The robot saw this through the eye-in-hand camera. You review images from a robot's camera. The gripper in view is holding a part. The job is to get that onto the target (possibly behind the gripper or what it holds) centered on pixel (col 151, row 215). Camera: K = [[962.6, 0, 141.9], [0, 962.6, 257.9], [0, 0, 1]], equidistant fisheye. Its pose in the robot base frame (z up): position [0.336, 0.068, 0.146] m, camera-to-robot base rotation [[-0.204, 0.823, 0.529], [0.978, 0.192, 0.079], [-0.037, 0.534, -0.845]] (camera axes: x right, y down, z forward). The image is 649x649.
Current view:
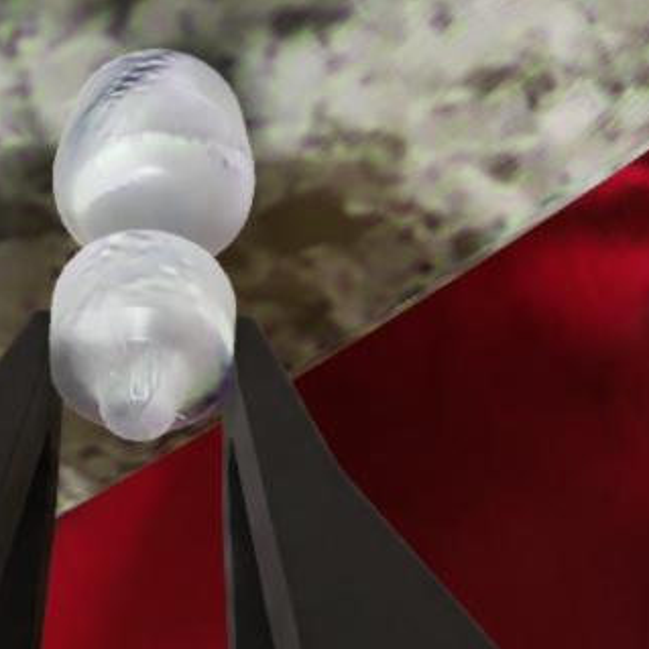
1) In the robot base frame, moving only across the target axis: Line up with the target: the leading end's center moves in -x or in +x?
-x
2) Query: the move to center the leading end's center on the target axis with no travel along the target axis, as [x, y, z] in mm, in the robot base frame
[-3.6, -0.3, 0.0]
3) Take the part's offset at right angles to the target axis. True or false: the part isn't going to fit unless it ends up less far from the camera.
True
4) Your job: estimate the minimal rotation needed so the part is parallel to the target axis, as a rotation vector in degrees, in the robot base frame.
[1, -3, 0]
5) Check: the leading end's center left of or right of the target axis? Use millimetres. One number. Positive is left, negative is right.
0.3
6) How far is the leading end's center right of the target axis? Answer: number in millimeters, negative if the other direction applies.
-0.3
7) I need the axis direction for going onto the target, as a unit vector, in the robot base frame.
[0.00, 0.00, -1.00]
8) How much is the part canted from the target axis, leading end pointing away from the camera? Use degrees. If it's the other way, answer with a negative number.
-3
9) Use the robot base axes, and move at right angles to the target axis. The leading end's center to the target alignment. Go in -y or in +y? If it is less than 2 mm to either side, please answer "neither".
neither
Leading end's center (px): [144, 301]
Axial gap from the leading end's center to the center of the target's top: 15.6 mm
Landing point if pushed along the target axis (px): [148, 237]
